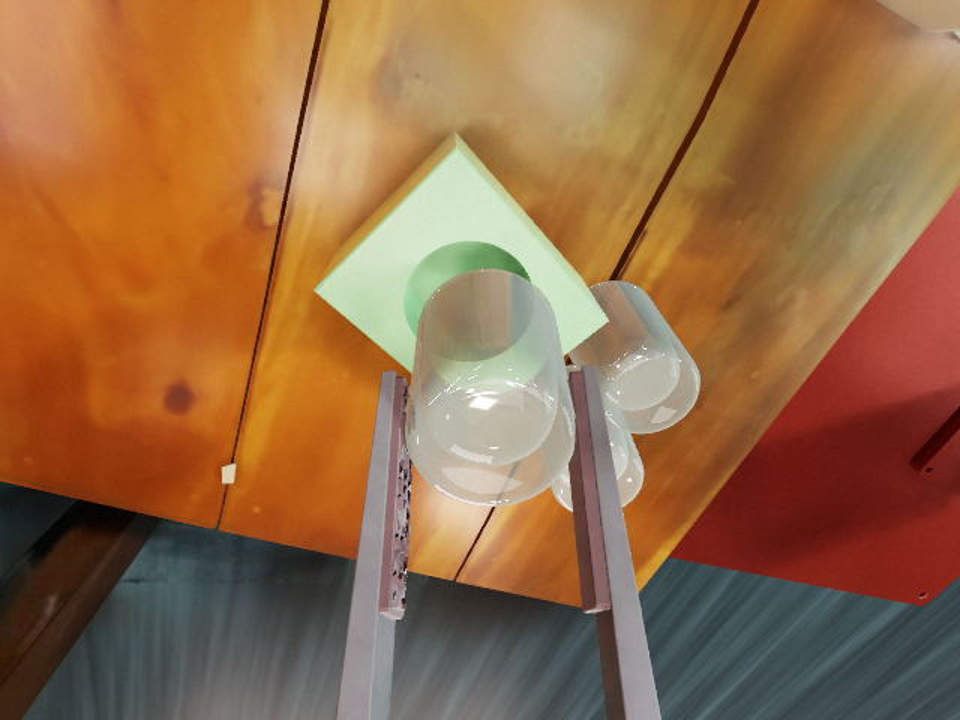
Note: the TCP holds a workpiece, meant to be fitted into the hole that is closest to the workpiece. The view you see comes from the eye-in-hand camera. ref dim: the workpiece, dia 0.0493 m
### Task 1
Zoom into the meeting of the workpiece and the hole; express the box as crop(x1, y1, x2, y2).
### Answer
crop(330, 200, 680, 550)
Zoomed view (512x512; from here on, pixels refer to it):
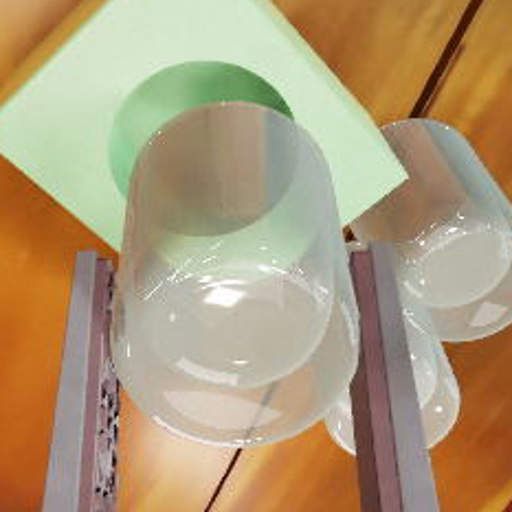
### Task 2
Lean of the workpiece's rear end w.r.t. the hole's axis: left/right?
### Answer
Left
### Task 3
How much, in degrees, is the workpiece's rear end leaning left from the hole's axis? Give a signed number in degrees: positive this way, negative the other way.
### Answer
3
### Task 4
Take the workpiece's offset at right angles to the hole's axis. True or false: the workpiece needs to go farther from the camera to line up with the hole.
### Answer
False
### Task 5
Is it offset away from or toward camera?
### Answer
Away
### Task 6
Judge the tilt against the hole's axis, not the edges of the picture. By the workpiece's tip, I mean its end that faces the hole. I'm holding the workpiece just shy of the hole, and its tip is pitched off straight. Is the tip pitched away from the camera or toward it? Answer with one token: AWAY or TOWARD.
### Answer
AWAY
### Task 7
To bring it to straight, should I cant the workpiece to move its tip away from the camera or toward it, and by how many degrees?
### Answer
Tip toward the camera, 4°
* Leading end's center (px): (230, 199)
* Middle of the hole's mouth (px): (204, 154)
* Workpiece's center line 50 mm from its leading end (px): (234, 307)
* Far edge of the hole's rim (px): (215, 236)
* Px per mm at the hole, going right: 3.8
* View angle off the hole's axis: 24°
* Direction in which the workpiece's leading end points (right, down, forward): [0.00, -0.44, 0.90]
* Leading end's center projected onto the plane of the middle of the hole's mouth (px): (224, 160)
